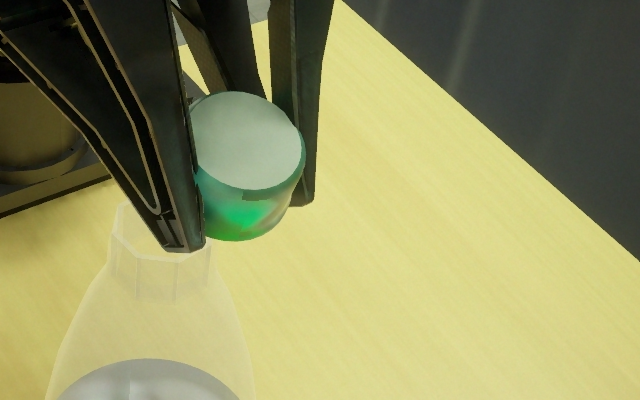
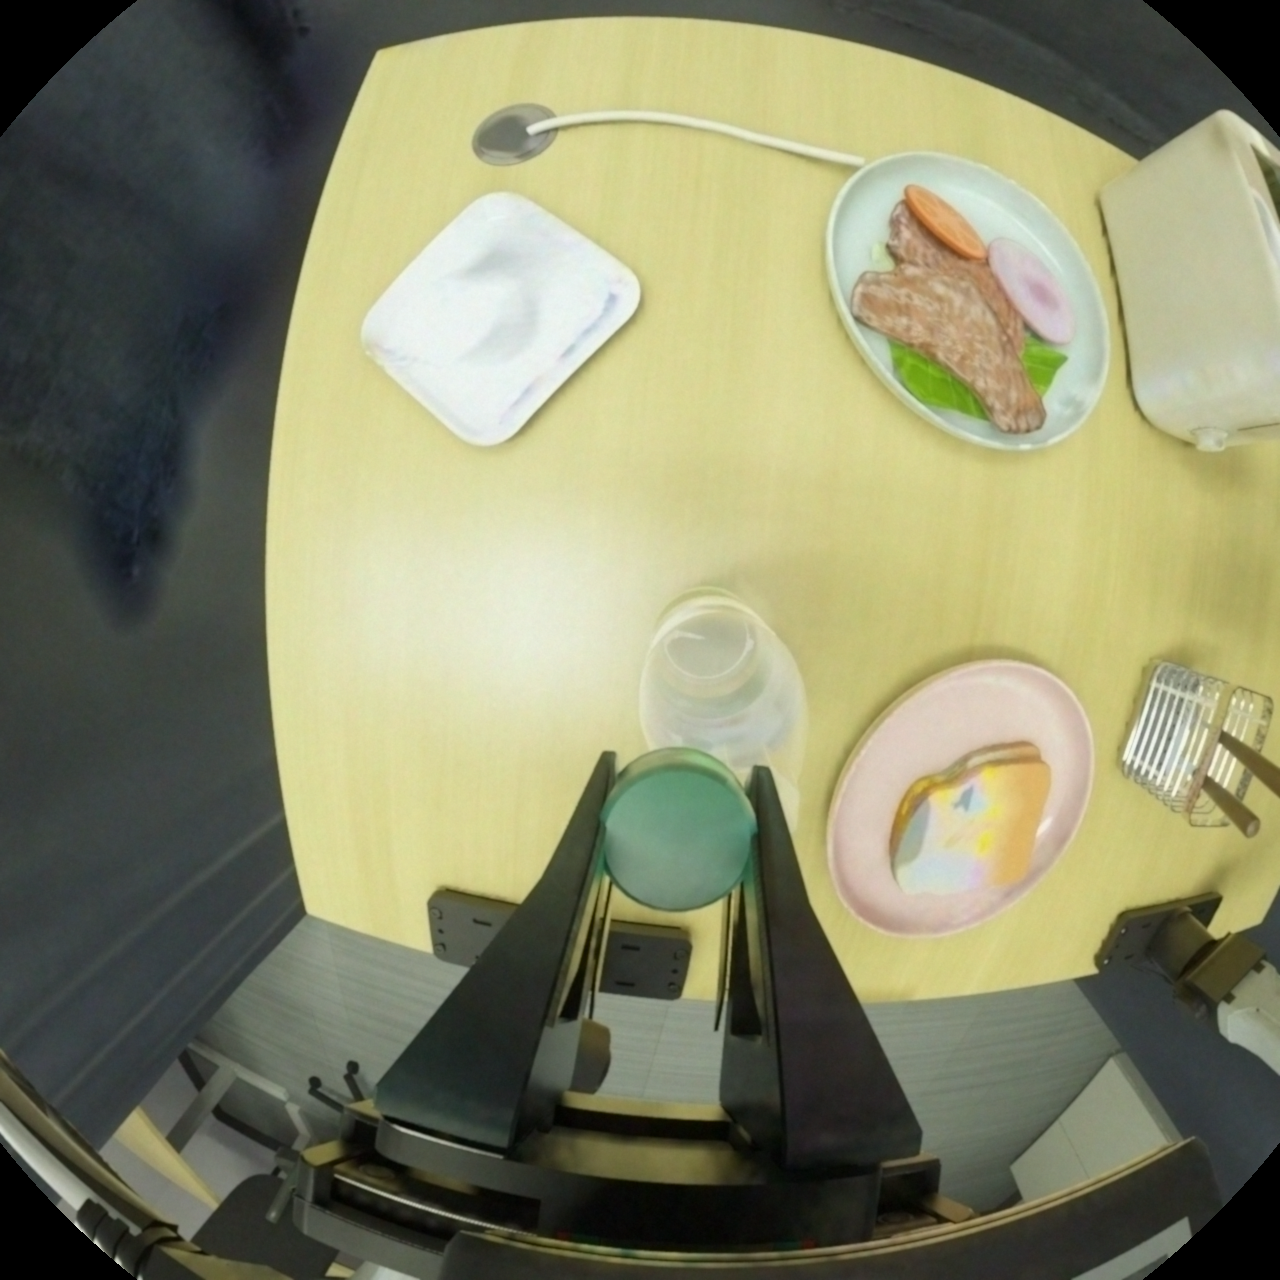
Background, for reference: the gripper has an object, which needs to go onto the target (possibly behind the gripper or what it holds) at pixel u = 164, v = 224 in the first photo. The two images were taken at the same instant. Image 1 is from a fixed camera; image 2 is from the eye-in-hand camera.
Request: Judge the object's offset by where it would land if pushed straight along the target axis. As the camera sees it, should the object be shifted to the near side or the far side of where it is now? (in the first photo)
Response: the near side
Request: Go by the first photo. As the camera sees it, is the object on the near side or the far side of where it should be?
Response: the far side
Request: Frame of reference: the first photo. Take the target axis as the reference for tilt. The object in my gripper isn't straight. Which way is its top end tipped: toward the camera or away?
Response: Toward the camera.
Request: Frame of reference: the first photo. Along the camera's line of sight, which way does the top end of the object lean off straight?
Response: Toward the camera
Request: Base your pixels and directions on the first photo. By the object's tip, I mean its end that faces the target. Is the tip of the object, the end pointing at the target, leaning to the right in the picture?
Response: No
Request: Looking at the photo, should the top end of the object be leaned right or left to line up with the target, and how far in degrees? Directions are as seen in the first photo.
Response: Left, 9°
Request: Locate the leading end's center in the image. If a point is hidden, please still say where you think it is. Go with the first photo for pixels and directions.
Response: (225, 183)
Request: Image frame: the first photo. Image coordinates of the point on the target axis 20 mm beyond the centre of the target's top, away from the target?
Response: (169, 162)
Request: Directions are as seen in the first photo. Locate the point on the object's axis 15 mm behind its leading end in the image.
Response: (240, 148)
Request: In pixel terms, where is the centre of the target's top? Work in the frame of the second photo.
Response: (747, 813)
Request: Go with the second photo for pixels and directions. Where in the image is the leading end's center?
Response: (675, 818)
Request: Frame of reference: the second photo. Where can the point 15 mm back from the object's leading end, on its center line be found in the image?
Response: (677, 837)
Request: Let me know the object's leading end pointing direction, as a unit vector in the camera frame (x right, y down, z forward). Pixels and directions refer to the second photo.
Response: [0.04, 0.07, 1.00]
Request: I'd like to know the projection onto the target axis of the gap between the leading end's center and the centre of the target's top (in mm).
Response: 5.8 mm
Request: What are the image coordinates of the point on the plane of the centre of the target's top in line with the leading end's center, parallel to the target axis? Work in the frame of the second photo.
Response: (675, 806)
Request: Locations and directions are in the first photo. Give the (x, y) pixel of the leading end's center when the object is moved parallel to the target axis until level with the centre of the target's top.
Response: (223, 201)
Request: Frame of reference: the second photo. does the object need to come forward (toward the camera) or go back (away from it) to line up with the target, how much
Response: back, 3.9 mm
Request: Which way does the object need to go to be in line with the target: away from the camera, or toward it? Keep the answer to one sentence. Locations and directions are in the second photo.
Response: It needs to go away from the camera.
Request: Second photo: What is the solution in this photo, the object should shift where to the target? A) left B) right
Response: B
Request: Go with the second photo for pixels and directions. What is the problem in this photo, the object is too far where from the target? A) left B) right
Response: A
